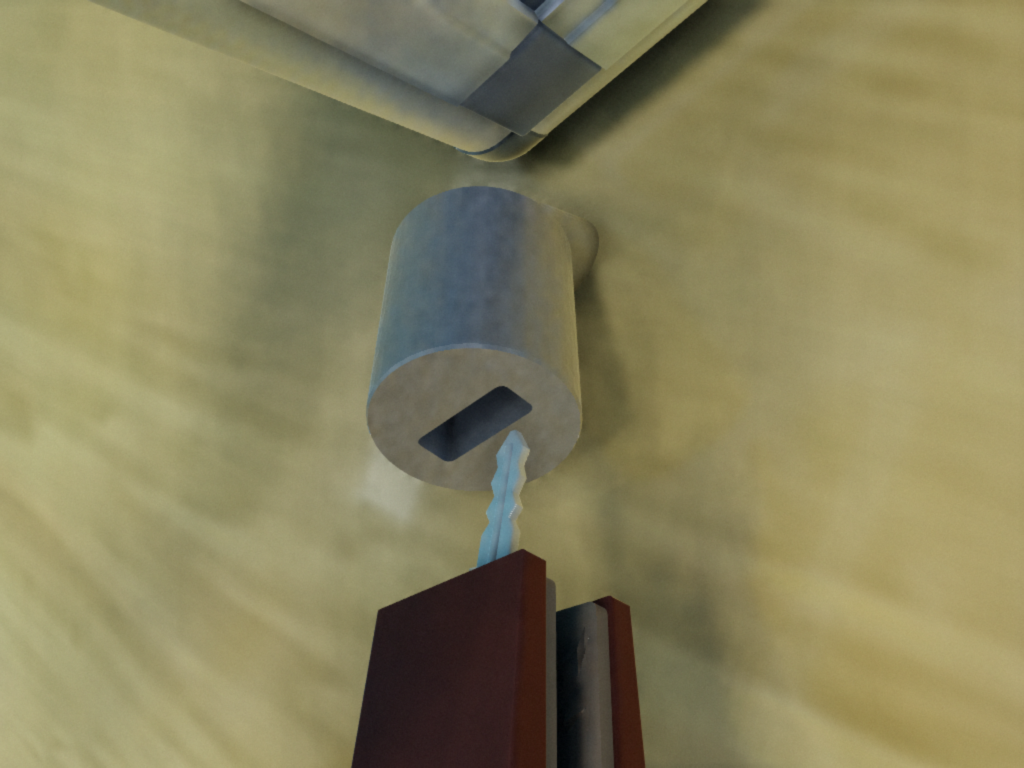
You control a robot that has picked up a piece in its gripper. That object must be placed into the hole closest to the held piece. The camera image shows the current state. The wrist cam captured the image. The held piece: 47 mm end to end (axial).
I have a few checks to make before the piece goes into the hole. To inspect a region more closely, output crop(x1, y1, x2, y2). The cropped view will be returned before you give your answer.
crop(260, 190, 710, 640)
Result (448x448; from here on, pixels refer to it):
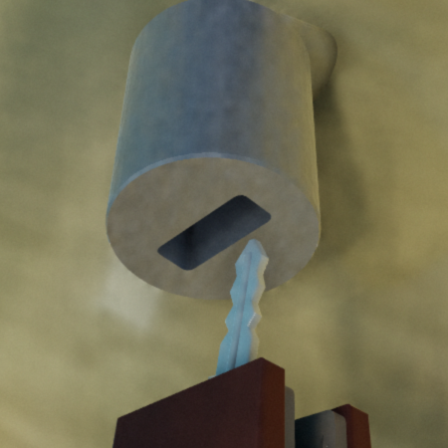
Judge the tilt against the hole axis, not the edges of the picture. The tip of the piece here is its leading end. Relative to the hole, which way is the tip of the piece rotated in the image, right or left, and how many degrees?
Right, 7 degrees
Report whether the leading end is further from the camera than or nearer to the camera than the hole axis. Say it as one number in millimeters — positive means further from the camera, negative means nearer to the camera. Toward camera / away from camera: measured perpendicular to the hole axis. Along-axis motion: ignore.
-8.6
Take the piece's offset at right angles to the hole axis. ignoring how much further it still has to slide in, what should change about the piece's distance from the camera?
make it farther
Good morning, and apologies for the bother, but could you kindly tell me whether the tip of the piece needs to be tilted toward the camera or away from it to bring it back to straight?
Away
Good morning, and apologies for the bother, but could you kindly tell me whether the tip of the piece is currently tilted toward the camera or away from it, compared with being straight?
Toward
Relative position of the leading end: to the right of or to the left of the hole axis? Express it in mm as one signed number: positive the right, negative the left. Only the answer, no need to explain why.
5.7
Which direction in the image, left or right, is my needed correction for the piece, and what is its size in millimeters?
Left, 5.7 mm
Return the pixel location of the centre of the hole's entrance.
(213, 234)
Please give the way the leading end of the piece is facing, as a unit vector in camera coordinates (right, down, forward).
[0.13, -0.85, 0.52]
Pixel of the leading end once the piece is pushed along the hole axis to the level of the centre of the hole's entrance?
(255, 193)
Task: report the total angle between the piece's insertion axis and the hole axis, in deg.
15°
